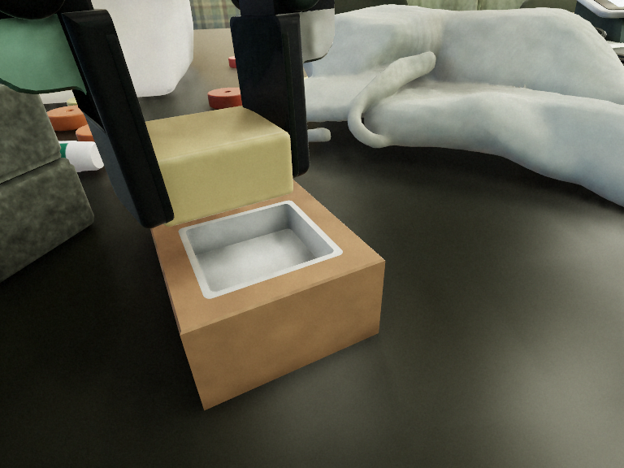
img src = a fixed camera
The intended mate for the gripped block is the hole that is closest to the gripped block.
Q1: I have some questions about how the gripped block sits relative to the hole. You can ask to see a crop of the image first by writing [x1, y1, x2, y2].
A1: [40, 110, 350, 420]
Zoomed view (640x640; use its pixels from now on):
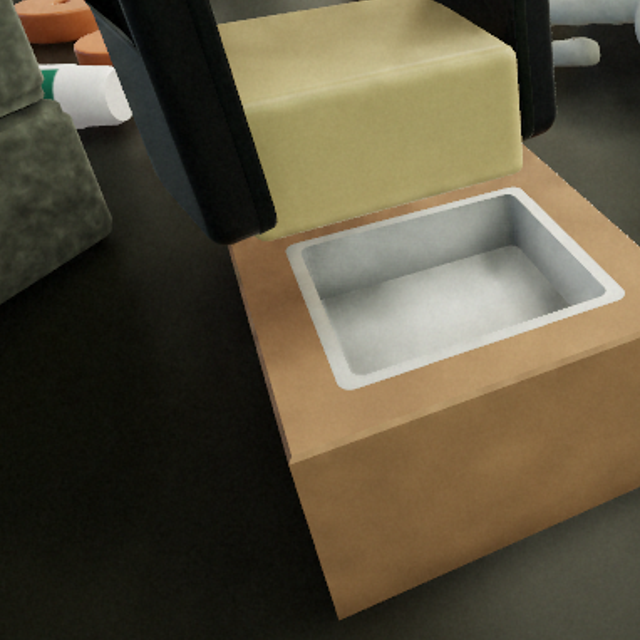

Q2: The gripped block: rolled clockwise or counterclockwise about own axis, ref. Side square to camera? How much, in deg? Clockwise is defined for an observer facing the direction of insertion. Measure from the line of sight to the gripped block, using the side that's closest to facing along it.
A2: 12 degrees counterclockwise

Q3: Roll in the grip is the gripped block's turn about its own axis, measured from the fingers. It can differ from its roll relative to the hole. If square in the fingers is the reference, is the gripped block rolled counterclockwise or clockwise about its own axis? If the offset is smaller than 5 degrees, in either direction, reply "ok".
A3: clockwise

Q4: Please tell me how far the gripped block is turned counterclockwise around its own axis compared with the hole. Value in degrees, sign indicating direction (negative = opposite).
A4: +2

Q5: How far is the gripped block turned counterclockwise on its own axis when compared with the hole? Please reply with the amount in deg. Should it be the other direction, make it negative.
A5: +2

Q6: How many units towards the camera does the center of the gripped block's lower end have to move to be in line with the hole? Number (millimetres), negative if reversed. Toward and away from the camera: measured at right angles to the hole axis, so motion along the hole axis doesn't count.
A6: +5

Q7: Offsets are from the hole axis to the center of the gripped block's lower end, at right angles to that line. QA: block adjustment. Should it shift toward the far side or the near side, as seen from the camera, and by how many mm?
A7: Near side, 5 mm

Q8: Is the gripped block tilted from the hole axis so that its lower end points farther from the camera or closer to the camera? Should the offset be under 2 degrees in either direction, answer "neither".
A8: neither

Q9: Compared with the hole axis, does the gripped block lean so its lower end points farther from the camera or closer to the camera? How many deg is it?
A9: 0 degrees
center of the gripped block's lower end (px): x=363, y=160
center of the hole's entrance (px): x=446, y=269
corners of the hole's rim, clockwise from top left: x=298, y=248, x=511, y=192, x=610, y=293, x=353, y=378
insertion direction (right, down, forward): [0.03, 0.84, 0.55]
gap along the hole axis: 15 mm
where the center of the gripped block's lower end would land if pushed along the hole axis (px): x=382, y=259
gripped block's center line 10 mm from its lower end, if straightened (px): x=349, y=85
